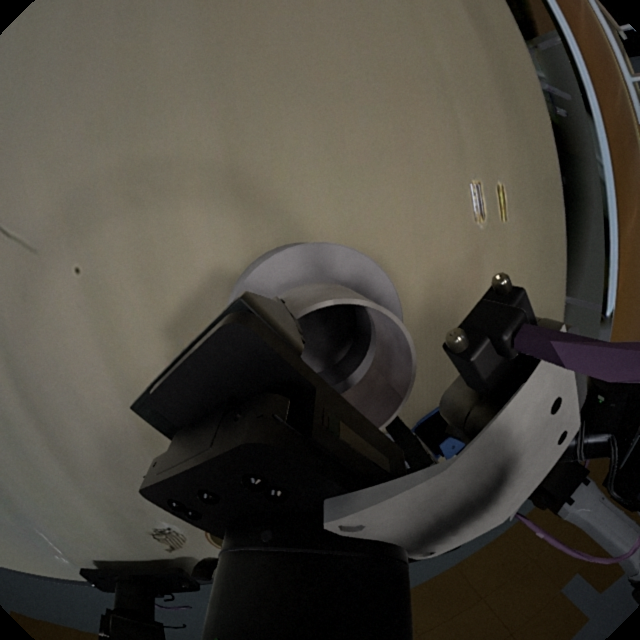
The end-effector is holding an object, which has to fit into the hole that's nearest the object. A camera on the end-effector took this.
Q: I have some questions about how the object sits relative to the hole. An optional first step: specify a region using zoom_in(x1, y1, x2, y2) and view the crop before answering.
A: zoom_in(190, 220, 430, 460)
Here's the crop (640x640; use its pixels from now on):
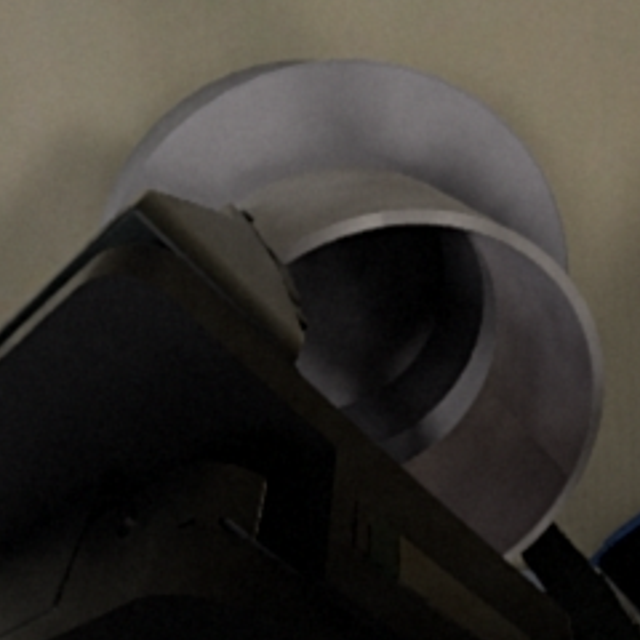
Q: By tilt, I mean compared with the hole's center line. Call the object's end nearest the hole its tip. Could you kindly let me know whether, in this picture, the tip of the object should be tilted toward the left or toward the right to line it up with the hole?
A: The tip should be tilted toward the left.
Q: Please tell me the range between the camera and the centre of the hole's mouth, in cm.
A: 21.6 cm
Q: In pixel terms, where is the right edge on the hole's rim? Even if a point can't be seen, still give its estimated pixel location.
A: (484,305)
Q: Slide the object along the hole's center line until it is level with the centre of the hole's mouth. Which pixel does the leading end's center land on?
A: (309,299)
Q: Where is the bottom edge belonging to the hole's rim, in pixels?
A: (350,449)
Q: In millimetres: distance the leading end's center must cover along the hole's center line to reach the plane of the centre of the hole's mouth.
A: 32.6 mm
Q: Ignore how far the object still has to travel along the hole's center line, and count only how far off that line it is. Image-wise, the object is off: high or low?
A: High
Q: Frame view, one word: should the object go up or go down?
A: down
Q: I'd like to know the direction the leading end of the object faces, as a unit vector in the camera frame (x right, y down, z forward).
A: [-0.22, -0.26, 0.94]
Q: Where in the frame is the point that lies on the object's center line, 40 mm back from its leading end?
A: (390,416)
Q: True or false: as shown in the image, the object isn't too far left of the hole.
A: False
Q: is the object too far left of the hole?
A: yes
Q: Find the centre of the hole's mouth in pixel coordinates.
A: (350,318)
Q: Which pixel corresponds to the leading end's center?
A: (344,340)
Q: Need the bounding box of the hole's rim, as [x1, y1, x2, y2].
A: [204, 172, 484, 450]
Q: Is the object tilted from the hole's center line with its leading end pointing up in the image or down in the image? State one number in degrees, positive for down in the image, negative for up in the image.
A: -1
